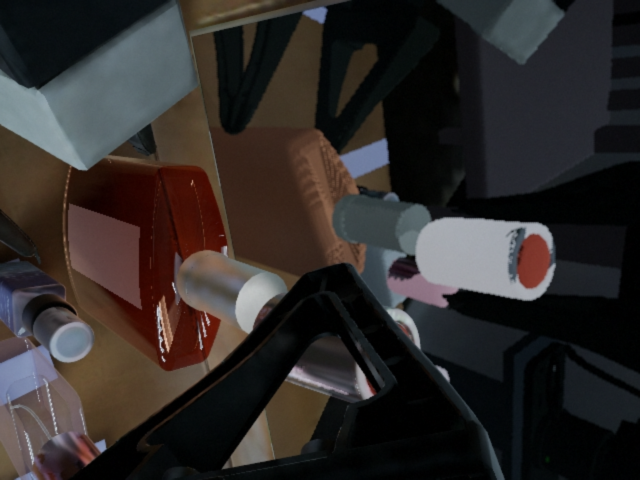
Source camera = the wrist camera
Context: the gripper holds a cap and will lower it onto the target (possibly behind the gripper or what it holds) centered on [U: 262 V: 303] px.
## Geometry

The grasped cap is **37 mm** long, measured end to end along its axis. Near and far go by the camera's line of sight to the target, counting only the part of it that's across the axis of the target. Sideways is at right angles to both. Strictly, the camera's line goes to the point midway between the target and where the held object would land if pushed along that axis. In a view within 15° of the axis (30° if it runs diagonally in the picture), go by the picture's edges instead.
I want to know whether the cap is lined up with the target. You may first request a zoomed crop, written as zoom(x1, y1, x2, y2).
zoom(200, 210, 380, 390)
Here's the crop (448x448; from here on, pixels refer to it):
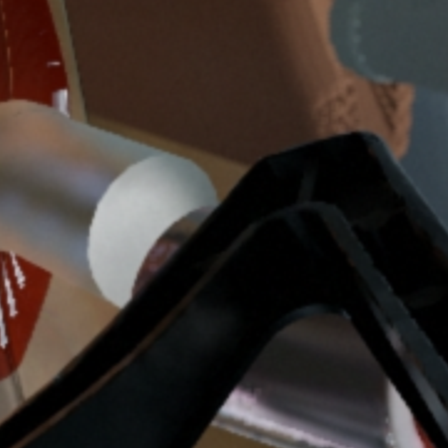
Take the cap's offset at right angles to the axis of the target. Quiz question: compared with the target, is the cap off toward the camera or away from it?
Away from it
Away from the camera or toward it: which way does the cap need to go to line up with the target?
toward
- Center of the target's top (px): [156, 233]
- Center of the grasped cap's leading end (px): [211, 309]
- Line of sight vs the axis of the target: 39°
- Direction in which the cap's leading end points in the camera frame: [-0.69, -0.03, 0.72]
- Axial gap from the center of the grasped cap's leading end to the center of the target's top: 9.1 mm
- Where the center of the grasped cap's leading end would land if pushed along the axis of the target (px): [162, 285]
